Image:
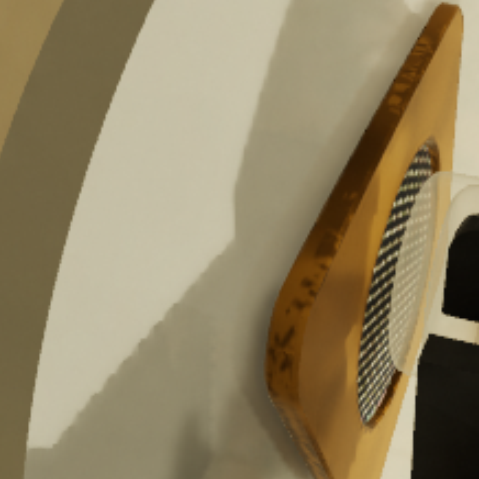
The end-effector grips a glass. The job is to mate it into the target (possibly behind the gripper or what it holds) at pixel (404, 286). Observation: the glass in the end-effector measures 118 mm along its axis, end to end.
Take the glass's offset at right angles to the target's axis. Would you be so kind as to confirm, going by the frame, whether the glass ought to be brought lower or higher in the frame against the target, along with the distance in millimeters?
Lower, 5.6 mm
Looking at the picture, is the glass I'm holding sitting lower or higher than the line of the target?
higher
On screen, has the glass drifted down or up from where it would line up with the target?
Up
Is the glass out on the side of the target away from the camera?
No
